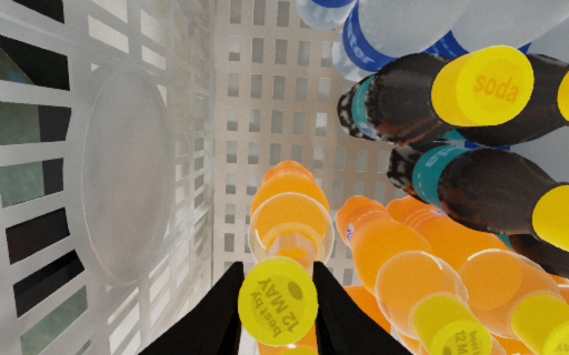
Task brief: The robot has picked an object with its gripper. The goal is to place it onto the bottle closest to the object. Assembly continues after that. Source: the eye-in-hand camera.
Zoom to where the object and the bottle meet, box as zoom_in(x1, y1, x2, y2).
zoom_in(220, 200, 370, 350)
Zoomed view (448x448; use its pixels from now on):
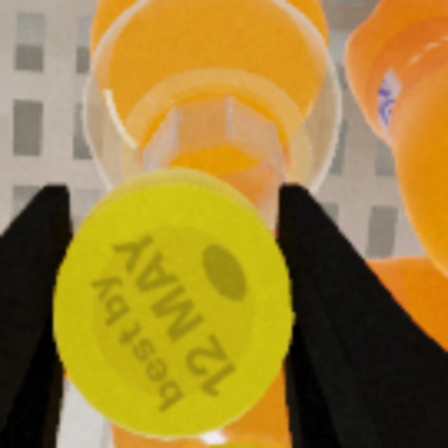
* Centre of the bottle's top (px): (217, 209)
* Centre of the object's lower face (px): (173, 272)
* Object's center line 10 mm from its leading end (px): (173, 291)
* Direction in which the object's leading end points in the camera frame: [-0.02, 0.18, 0.98]
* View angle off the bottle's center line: 29°
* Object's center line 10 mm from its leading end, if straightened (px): (171, 320)
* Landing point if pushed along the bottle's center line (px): (175, 239)
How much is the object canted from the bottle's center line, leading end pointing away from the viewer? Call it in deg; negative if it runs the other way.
+21
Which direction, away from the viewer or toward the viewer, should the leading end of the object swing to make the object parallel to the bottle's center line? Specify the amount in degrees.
Toward, 21°
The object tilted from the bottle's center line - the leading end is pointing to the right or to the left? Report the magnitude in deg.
Left, 1°
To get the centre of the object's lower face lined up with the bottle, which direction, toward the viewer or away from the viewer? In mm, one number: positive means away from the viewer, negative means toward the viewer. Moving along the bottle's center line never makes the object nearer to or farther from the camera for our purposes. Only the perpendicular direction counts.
-4.9
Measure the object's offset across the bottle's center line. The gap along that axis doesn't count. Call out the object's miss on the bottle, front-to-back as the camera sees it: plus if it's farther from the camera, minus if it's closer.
+4.9 mm
